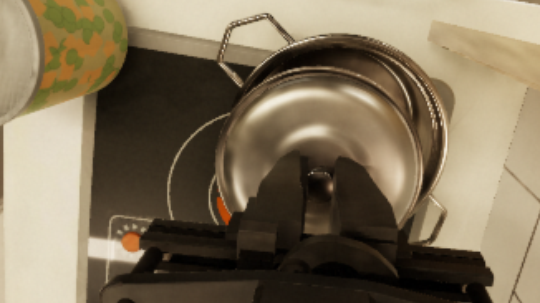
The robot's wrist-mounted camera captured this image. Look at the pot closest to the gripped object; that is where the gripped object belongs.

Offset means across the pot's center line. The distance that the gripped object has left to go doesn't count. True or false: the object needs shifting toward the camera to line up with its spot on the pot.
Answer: True

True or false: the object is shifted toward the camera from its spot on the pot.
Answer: False

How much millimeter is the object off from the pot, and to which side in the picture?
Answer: 8.9 mm to the left

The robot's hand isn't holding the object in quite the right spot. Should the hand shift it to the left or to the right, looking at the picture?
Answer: It should shift it to the right.

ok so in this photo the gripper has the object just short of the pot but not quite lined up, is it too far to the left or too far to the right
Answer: too far to the left

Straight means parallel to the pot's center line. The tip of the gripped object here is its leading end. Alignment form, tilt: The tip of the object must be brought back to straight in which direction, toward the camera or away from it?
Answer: The tip must be brought back 3.7° toward the camera.

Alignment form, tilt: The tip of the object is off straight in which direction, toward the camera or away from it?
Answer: The tip is off straight by 3.7° away from the camera.
